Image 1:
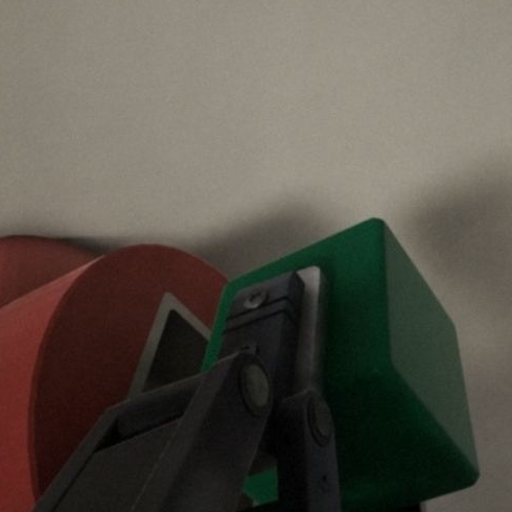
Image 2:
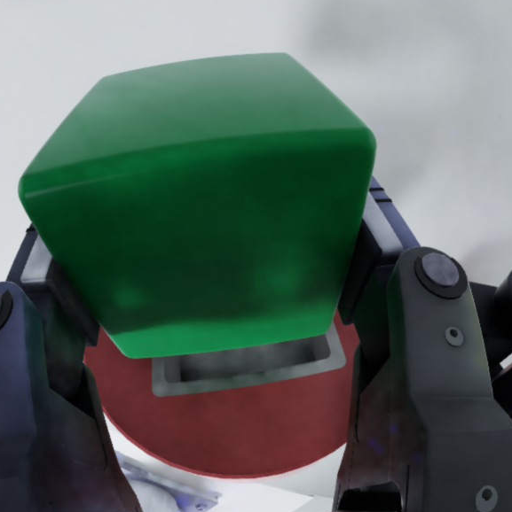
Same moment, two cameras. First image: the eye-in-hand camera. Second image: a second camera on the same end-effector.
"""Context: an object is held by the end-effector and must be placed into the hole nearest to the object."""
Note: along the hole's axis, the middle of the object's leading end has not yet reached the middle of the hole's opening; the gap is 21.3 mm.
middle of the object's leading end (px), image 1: (259, 404)
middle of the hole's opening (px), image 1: (206, 426)
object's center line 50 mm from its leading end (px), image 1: (427, 340)
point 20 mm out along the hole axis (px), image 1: (264, 403)
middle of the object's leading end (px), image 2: (219, 270)
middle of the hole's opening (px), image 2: (237, 302)
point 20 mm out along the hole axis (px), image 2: (232, 262)
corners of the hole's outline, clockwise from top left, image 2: (165, 257), (293, 238), (333, 357), (164, 383)
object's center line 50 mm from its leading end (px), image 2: (190, 88)
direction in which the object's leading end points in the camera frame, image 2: [0.05, 0.70, 0.71]
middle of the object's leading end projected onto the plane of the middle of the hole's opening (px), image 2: (227, 312)
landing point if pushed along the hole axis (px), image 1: (195, 429)

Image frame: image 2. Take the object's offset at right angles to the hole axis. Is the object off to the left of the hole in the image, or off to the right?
It's off to the left.

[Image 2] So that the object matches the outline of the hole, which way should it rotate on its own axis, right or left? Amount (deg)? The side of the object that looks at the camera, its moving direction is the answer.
right, 1 degree

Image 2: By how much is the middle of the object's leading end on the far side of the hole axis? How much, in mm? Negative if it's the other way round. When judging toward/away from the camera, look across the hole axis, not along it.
-3

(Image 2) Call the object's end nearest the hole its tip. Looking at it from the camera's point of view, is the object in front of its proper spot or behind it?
front
